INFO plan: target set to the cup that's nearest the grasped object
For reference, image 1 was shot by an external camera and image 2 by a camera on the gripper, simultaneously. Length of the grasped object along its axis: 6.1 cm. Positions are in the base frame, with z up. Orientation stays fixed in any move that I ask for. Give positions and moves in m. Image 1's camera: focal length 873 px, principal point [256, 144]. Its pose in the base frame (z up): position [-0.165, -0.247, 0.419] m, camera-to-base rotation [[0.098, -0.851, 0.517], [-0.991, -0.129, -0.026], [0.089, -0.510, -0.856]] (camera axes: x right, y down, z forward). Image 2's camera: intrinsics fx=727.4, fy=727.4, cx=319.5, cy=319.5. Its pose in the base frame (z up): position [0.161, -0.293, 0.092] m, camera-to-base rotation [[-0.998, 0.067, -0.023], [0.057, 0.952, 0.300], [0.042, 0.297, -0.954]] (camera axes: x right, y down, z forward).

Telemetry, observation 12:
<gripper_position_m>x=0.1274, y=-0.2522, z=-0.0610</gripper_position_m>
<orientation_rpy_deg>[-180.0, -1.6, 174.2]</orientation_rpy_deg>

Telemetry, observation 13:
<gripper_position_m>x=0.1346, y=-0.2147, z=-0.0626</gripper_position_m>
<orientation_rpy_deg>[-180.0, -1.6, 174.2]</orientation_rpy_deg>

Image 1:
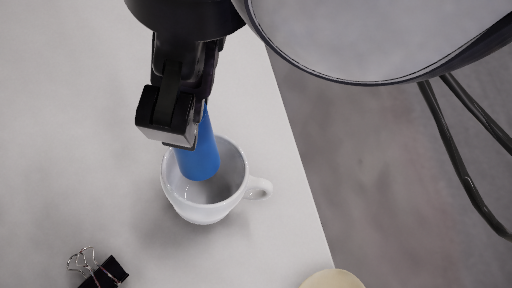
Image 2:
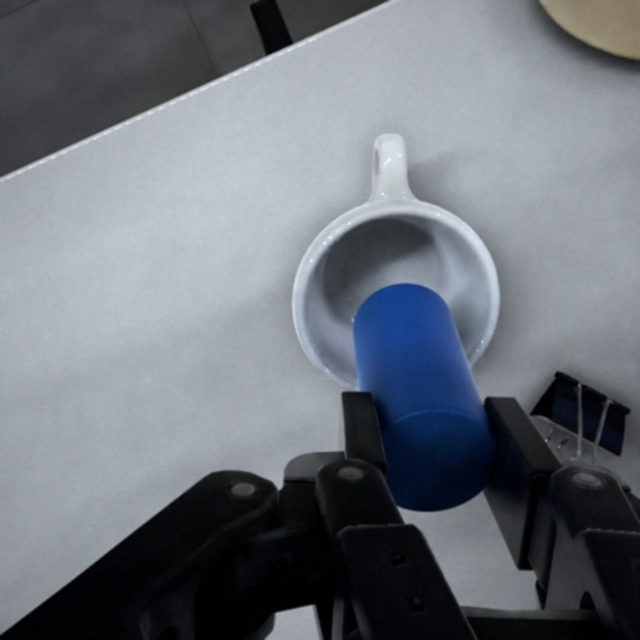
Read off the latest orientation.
[-180.0, -1.6, 174.2]
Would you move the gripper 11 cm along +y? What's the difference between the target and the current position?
x=0.0000, y=0.1100, z=0.0000
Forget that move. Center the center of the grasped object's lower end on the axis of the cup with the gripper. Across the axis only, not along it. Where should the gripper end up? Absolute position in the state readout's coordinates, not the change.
x=0.1348, y=-0.2185, z=-0.0626
